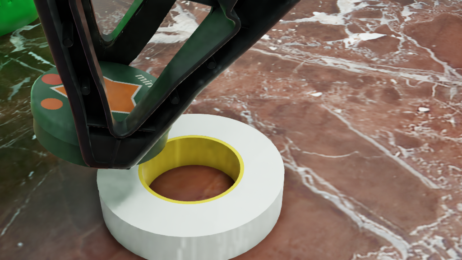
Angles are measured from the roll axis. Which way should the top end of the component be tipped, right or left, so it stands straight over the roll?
It should be tipped left.
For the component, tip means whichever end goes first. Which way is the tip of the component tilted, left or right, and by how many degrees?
Left, 12 degrees
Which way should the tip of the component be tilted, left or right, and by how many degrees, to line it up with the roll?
Right, 12 degrees
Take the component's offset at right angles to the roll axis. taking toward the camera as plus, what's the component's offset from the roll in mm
+1.4 mm
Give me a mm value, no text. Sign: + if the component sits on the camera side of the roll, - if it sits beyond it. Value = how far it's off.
1.4
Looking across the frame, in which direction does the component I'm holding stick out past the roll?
To the left.
